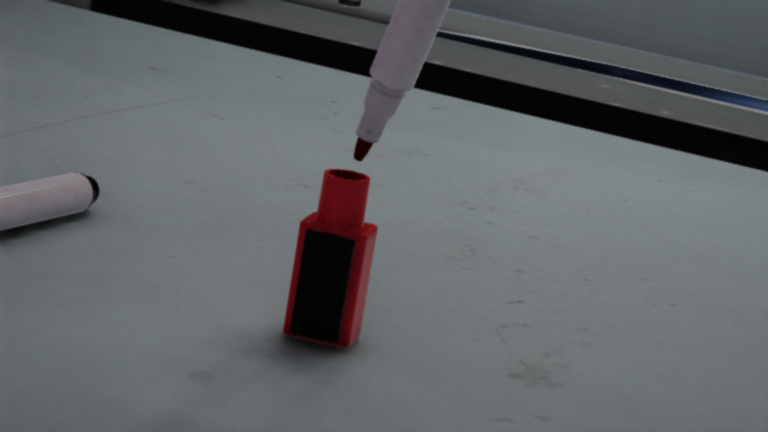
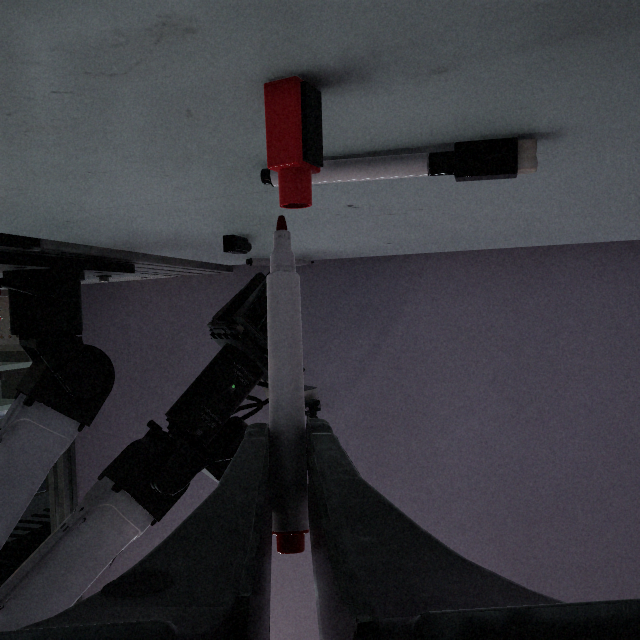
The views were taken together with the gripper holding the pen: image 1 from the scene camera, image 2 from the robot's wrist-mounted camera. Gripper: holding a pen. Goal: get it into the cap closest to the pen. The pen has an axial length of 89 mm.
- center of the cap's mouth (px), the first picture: (347, 174)
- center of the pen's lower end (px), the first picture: (357, 159)
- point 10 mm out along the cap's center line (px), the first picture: (355, 125)
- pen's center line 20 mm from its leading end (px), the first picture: (394, 71)
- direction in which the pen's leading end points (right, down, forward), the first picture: [-0.36, 0.84, 0.41]
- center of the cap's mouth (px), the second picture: (295, 205)
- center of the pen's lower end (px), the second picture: (281, 216)
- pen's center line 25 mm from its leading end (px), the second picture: (283, 300)
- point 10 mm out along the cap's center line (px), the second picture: (297, 241)
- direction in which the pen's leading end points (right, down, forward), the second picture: [-0.05, -0.96, 0.27]
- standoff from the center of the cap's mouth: 2.4 mm
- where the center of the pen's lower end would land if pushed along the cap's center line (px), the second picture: (281, 207)
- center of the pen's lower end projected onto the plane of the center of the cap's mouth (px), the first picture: (355, 171)
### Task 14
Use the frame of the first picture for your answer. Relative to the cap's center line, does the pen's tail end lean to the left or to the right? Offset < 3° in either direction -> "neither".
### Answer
right
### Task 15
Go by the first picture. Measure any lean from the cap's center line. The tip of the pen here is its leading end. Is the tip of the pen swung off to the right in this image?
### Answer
No.
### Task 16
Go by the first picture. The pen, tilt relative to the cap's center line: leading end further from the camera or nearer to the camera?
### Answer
further
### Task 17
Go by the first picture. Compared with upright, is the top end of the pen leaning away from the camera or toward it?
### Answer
toward
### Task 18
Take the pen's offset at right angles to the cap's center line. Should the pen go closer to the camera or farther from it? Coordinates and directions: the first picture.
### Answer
Closer
